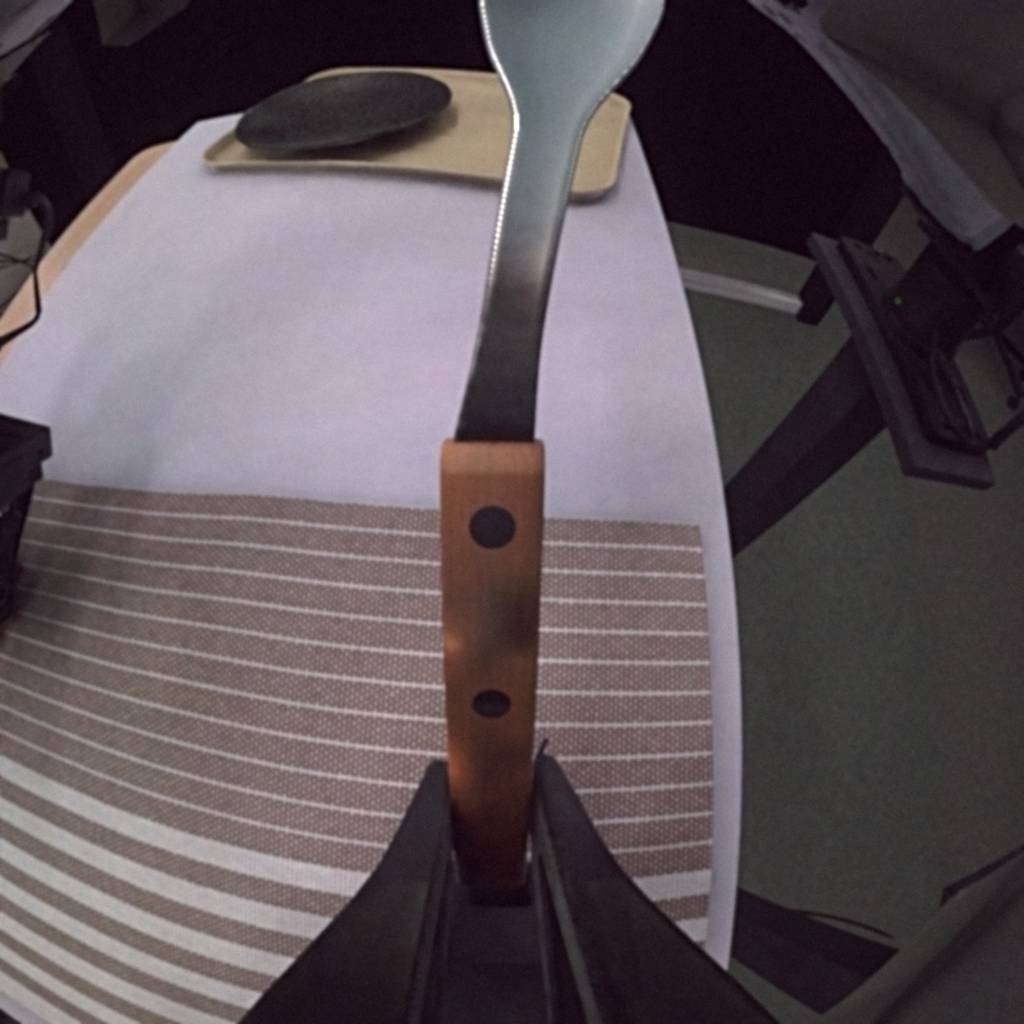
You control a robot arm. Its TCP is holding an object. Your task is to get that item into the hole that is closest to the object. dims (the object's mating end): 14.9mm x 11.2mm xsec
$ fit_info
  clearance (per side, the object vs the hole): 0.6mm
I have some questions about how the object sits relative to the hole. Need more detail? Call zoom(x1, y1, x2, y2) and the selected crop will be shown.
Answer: zoom(230, 584, 670, 1024)
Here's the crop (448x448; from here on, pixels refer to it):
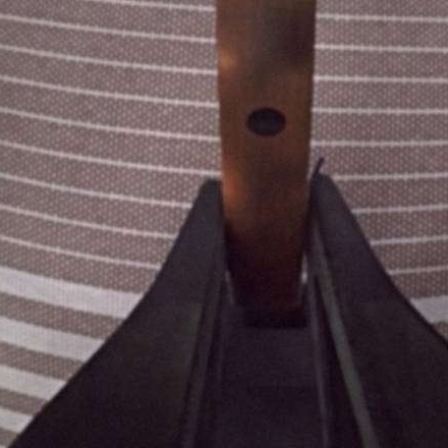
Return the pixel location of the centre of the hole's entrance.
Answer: [274, 310]
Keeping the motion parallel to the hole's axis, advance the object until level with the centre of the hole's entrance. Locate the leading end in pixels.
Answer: [264, 331]
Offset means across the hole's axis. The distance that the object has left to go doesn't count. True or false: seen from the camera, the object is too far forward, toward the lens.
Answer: True
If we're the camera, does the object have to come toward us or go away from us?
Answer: away from us
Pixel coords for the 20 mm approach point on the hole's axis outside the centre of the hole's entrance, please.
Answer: [276, 257]
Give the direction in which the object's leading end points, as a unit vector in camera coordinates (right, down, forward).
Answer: [-0.04, 0.93, 0.36]
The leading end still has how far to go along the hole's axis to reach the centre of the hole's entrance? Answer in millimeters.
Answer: 15.2 mm
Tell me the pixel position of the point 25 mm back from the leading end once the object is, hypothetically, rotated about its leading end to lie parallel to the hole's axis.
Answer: [267, 211]
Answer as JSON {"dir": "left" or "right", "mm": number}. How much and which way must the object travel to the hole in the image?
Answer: {"dir": "right", "mm": 2.2}
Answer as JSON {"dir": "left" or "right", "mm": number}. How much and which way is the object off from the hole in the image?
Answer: {"dir": "left", "mm": 2.2}
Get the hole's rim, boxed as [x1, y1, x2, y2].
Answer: [240, 292, 308, 329]
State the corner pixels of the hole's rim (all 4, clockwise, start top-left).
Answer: [242, 292], [306, 293], [308, 329], [240, 327]
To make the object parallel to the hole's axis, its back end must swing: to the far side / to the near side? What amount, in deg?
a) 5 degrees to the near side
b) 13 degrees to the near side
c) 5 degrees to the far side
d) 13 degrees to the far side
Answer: d
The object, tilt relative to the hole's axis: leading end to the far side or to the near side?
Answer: far side
